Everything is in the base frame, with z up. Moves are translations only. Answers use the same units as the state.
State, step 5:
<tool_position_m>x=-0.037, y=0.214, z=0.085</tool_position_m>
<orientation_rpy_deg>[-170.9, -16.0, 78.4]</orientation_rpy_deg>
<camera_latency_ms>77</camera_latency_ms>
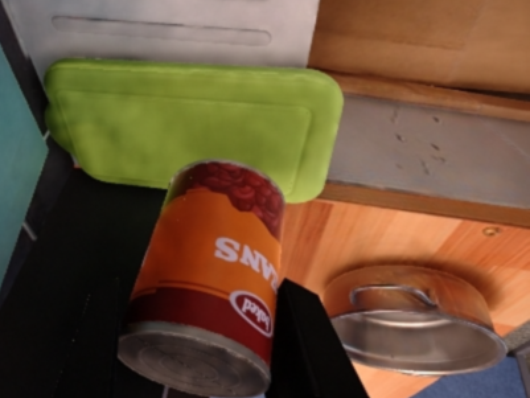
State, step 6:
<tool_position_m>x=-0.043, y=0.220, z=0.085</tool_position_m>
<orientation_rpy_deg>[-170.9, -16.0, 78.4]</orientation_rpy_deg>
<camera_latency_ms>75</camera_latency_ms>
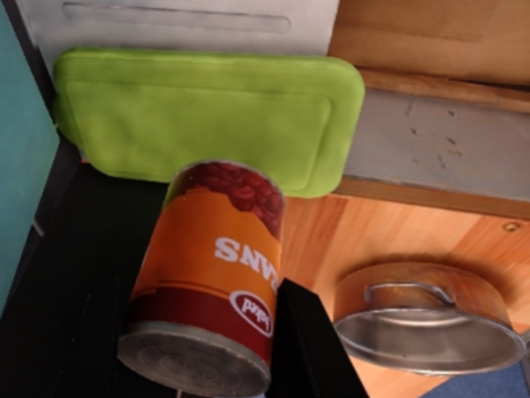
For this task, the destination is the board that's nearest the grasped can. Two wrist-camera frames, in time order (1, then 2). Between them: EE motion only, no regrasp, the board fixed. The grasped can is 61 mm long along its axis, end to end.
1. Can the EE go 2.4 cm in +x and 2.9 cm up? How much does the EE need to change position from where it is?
x=0.024, y=0.000, z=0.029
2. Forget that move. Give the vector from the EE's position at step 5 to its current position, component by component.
x=-0.006, y=0.006, z=0.000
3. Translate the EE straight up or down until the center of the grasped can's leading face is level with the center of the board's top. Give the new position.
x=-0.043, y=0.220, z=0.056
